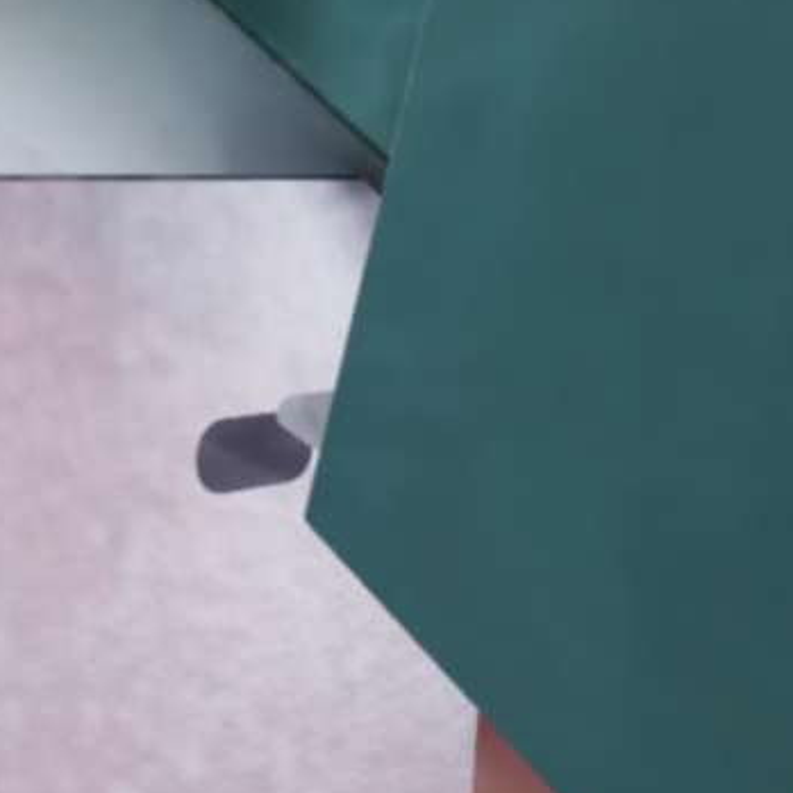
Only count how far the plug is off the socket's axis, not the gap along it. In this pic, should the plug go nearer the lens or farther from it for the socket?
Farther
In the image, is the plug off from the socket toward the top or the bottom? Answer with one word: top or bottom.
top
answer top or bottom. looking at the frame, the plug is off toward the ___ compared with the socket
top
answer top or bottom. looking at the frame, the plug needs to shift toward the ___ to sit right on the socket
bottom
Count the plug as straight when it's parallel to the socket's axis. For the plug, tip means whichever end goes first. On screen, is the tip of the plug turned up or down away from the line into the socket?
up
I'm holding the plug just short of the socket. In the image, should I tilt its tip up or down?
Down
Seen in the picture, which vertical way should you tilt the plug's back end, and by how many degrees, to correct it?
Up, 11°
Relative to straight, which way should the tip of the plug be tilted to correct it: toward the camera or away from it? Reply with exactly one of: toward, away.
away
